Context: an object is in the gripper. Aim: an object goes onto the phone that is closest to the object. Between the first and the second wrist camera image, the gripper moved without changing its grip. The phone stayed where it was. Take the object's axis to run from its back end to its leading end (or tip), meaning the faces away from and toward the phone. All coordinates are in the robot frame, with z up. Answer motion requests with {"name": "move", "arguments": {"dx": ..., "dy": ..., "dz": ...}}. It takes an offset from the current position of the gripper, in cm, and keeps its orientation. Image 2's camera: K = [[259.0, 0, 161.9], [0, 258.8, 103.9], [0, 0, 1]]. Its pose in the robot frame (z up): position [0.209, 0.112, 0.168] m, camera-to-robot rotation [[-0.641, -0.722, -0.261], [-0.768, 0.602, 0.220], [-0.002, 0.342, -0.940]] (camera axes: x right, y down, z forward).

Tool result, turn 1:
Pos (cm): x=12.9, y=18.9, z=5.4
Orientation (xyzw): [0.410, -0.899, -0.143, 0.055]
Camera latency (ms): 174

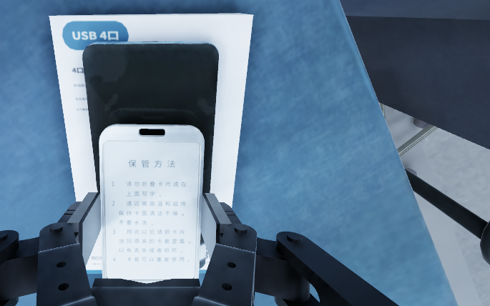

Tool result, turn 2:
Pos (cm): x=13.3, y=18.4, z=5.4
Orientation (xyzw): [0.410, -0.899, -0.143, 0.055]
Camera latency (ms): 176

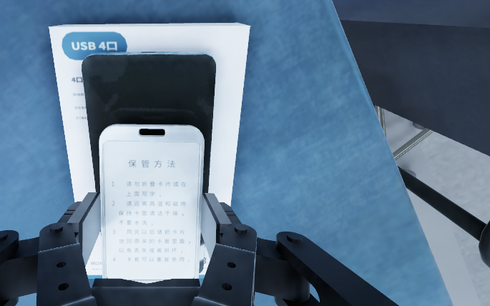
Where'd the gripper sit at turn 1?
x=12.9, y=18.9, z=5.4
